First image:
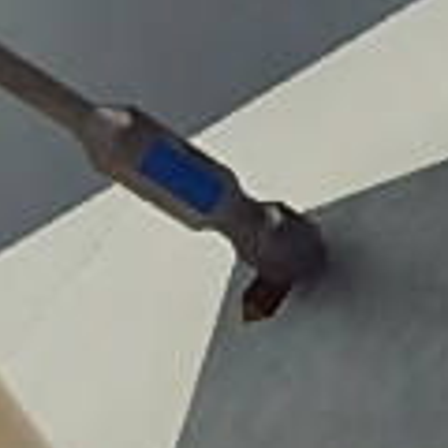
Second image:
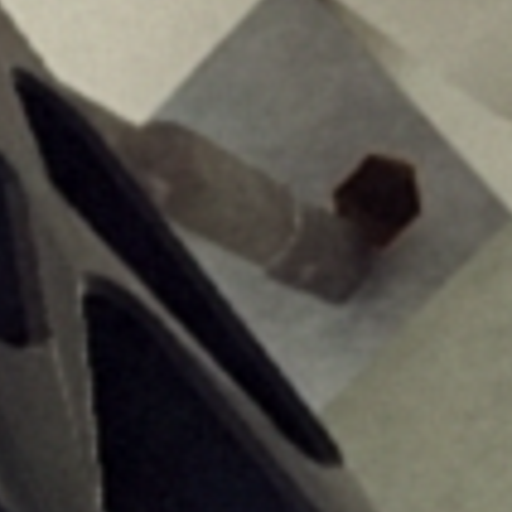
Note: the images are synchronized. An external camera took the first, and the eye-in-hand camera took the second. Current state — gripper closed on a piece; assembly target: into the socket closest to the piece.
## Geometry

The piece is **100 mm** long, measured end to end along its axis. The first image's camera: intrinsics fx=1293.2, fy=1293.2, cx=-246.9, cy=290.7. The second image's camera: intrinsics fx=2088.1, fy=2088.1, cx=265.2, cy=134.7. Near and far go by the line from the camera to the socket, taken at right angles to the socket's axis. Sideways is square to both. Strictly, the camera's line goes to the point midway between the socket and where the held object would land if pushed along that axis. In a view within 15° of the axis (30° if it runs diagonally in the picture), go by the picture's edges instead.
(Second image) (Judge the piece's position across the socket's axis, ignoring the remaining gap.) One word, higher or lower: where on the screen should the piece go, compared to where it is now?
higher
